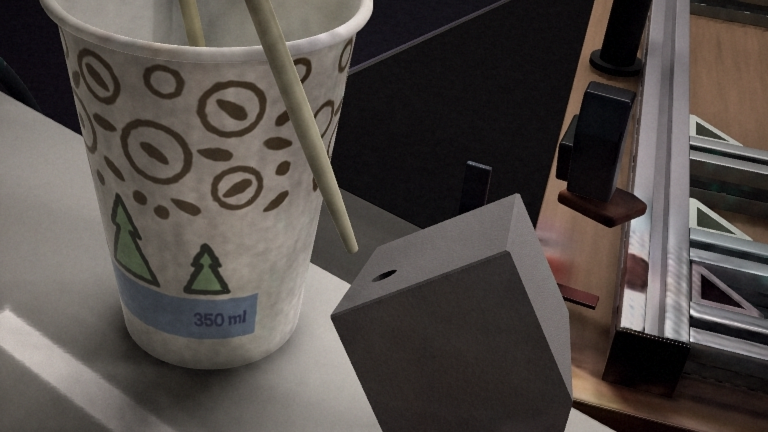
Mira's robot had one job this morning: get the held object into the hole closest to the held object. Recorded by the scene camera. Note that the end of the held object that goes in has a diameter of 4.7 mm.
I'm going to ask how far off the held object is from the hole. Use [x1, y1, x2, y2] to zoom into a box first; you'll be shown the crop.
[260, 110, 450, 300]
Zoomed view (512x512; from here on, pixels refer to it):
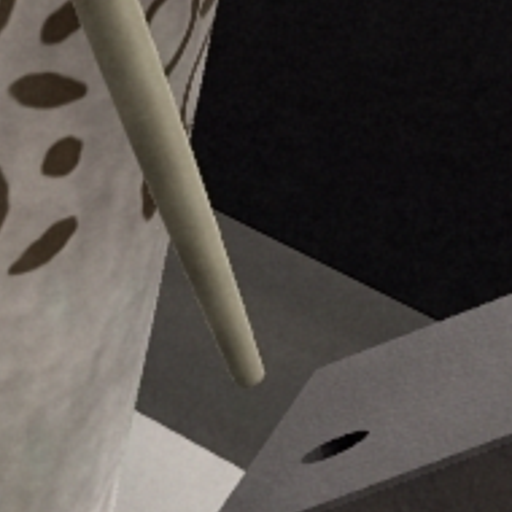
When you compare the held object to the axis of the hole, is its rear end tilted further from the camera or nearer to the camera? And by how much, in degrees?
7° nearer
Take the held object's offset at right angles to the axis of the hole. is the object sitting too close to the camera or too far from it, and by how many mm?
too close to the camera, 2 mm
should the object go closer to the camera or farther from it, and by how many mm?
farther from the camera, 2 mm
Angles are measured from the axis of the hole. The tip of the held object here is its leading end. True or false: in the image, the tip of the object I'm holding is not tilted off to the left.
False
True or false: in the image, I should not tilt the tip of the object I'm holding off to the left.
True
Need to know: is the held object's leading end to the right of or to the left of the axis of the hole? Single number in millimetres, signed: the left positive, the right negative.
+4
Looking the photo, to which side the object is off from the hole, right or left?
Left
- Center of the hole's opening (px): [334, 447]
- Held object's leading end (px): [251, 382]
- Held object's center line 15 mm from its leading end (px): [191, 222]
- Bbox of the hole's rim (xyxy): [299, 430, 368, 464]
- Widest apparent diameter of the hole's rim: 75 px
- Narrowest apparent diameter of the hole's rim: 16 px
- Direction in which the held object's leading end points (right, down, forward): [0.33, 0.91, 0.26]
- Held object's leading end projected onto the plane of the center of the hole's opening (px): [291, 472]
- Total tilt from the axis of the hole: 7°
